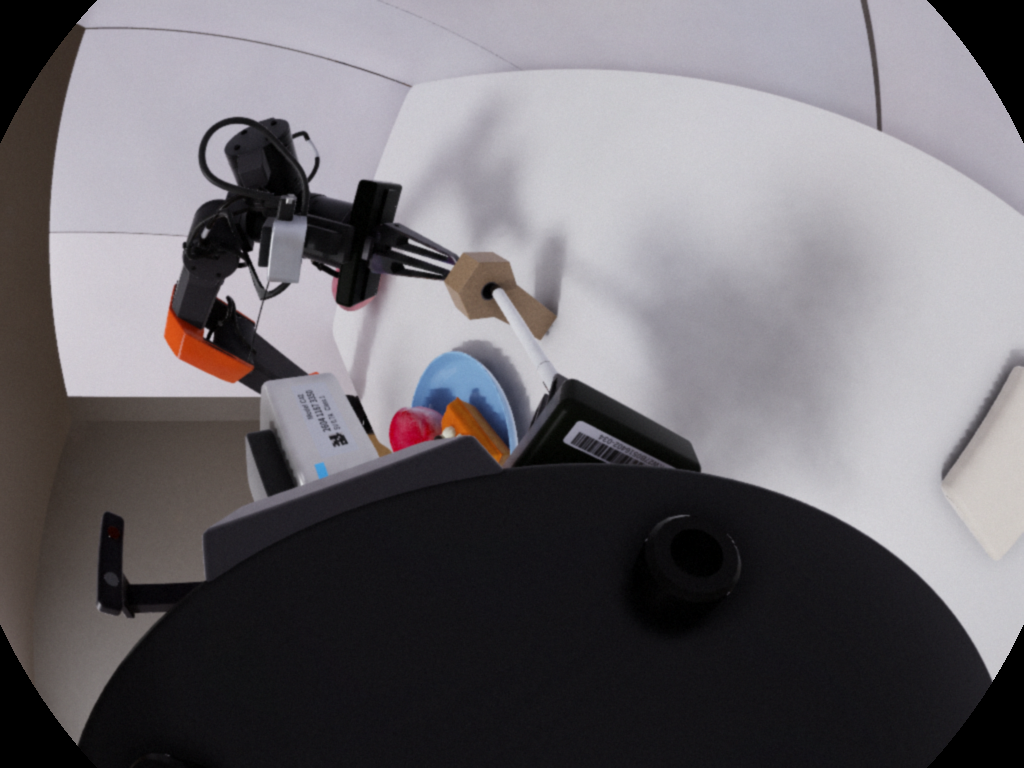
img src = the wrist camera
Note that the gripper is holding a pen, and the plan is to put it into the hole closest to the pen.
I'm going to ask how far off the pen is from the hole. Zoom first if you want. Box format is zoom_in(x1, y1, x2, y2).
zoom_in(450, 230, 550, 330)
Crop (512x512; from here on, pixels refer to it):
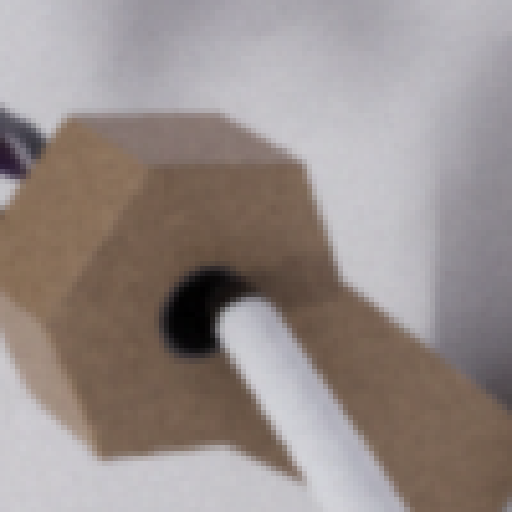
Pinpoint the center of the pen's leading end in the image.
(227, 292)
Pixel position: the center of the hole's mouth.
(204, 313)
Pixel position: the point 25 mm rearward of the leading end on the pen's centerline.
(285, 383)
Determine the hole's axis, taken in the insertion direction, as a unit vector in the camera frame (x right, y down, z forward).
[-0.55, -0.55, 0.63]
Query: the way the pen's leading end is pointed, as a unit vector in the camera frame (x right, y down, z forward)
[-0.34, -0.67, 0.66]
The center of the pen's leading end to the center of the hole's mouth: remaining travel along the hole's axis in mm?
0.4 mm
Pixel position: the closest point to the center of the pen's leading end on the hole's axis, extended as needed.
(205, 314)
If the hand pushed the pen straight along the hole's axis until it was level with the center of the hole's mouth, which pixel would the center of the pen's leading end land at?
(225, 291)
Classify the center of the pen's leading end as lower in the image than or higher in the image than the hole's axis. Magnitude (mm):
Higher, 4.3 mm
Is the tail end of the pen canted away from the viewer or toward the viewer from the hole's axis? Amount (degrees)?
Toward, 7 deg
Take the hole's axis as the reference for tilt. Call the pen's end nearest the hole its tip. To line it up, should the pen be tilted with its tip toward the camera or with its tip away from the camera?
Tilt it 7° with its tip toward the camera.
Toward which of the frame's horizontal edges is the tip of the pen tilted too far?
Toward the top edge
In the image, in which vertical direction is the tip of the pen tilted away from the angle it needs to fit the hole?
Up
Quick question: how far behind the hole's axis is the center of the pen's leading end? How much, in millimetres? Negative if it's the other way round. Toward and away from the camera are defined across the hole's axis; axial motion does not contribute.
0.9
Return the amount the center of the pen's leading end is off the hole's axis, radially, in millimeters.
4.4 mm
